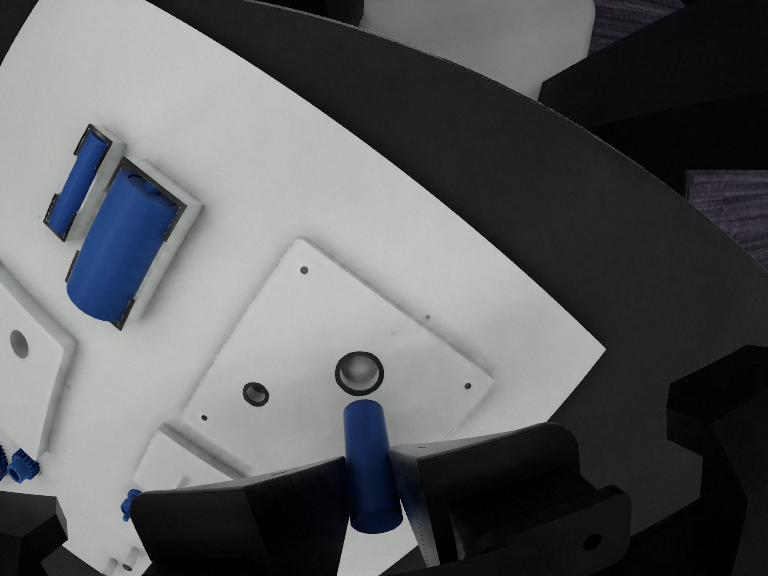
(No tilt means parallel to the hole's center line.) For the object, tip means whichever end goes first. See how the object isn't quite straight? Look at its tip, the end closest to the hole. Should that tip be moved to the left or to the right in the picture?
Right
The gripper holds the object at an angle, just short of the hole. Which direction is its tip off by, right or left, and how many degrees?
Left, 3.5 degrees
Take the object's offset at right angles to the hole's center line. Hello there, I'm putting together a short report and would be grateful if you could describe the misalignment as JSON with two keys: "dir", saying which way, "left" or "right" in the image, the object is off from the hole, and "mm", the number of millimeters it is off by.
{"dir": "right", "mm": 1}
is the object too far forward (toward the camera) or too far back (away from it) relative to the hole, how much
too far back, 6 mm
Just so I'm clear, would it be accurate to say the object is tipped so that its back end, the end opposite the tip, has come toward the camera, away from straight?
No
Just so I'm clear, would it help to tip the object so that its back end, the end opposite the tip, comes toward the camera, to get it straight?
Yes
